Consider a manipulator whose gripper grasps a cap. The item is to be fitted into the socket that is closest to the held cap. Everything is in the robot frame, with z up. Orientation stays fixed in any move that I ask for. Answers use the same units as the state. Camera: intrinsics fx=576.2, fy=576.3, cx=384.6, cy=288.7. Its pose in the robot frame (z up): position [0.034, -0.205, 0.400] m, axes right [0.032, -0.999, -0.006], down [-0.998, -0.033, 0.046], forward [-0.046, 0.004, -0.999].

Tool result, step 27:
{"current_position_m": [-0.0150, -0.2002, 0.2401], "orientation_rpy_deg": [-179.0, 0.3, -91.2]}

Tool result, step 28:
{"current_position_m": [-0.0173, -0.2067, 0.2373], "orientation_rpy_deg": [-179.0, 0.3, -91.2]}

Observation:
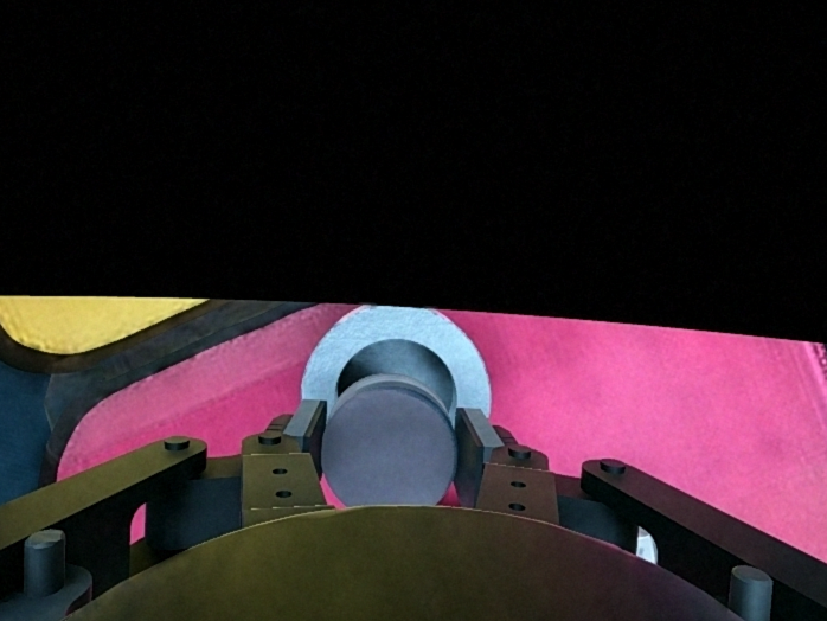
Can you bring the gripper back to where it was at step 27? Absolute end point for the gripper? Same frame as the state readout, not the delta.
[-0.0150, -0.2002, 0.2401]

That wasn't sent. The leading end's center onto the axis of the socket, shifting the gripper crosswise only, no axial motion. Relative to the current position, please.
[0.0084, -0.0019, 0.0000]
